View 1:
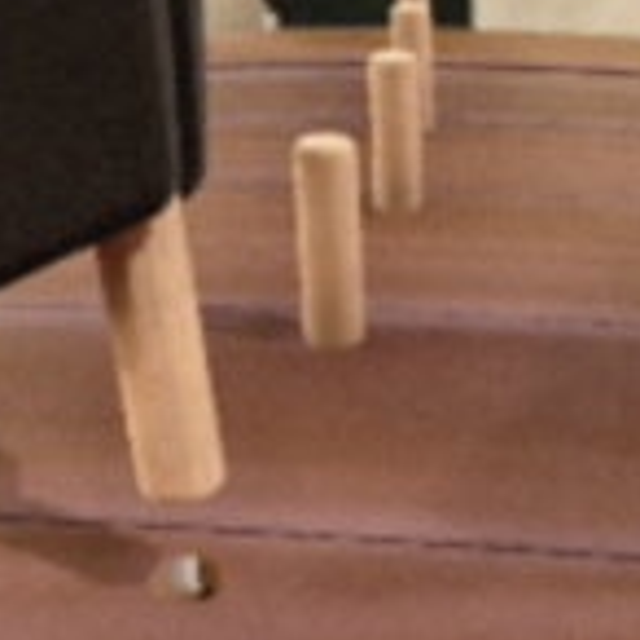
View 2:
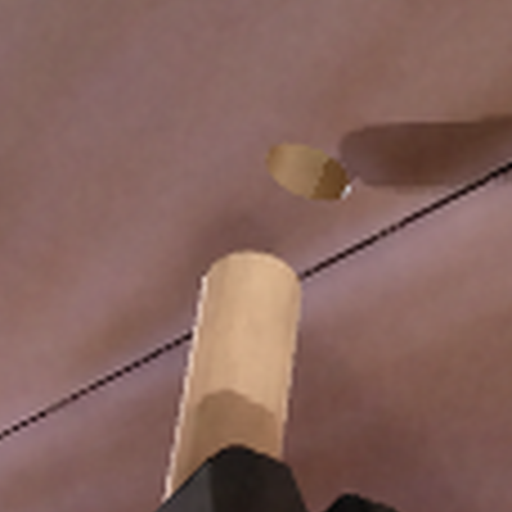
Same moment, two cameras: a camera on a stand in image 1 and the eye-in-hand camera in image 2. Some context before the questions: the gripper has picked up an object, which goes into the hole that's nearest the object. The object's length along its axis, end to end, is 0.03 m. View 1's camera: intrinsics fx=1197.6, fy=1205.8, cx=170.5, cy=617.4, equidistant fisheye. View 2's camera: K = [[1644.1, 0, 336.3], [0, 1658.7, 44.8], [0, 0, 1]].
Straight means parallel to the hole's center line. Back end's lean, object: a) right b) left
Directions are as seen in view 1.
b
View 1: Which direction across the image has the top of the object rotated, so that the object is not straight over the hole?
Left
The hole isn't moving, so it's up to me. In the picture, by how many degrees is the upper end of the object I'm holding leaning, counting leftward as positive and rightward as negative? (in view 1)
4°
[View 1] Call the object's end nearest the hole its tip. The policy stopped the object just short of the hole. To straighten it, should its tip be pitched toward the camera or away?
Its tip should be pitched away from the camera.
